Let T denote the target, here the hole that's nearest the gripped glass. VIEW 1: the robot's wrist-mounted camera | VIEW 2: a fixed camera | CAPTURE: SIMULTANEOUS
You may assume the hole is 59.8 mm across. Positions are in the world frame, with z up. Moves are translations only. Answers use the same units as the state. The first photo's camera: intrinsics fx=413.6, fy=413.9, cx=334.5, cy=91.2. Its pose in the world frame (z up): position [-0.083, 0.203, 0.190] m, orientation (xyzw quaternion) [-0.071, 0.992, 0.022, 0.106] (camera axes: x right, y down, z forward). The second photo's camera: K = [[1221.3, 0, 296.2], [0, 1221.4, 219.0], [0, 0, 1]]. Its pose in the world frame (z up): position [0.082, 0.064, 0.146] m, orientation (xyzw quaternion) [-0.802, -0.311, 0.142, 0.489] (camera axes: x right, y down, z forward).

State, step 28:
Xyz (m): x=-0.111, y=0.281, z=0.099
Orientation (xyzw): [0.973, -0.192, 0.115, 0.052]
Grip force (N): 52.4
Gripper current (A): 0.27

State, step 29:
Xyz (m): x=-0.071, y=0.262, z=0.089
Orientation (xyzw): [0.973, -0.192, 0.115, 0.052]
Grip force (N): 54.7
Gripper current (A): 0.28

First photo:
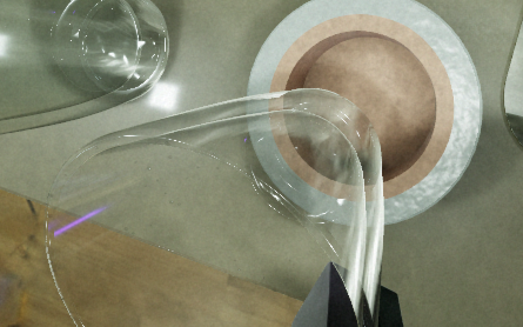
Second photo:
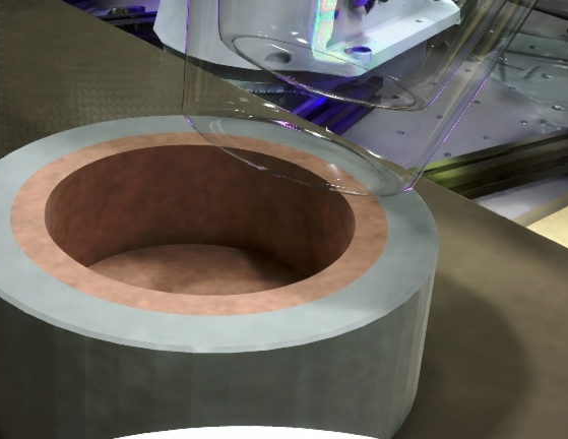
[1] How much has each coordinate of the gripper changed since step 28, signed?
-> x=0.040, y=-0.019, z=-0.010
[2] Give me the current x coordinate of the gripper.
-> -0.071
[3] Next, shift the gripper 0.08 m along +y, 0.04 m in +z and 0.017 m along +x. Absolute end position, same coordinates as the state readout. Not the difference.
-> x=-0.054, y=0.342, z=0.129
